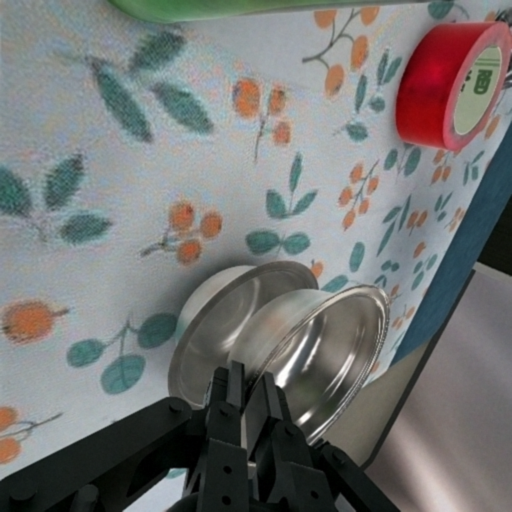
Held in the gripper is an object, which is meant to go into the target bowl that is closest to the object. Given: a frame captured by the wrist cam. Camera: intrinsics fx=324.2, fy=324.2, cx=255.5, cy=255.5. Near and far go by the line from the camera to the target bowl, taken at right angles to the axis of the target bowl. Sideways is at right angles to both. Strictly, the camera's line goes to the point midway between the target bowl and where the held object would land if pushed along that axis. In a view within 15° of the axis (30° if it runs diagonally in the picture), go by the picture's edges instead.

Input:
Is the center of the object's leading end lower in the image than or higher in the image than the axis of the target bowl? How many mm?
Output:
Higher, 9.6 mm
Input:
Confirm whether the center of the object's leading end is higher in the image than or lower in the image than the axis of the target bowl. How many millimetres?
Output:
Higher, 9.6 mm
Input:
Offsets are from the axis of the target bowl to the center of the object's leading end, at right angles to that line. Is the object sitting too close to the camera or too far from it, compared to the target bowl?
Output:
Too close
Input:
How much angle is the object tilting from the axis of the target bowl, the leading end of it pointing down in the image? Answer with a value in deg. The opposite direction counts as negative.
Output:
1.2
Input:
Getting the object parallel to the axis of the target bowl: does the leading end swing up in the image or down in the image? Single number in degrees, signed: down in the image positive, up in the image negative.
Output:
-1.2
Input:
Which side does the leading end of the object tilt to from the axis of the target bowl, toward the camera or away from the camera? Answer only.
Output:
Away
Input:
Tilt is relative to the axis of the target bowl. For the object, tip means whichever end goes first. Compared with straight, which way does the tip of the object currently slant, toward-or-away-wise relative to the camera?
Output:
Away from the camera
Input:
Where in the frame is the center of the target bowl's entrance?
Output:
(254, 342)
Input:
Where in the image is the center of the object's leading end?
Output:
(271, 340)
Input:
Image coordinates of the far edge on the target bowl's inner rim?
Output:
(281, 367)
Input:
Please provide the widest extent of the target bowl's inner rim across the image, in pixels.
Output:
170 px
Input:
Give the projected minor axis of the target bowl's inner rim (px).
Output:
90 px
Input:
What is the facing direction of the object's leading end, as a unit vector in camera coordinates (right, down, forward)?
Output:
[-0.61, -0.41, 0.68]
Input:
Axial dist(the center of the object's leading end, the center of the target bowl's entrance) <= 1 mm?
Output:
No
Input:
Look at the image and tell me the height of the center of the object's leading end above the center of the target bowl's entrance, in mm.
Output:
13.9 mm
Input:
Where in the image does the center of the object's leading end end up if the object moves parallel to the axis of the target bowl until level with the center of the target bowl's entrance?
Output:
(259, 328)
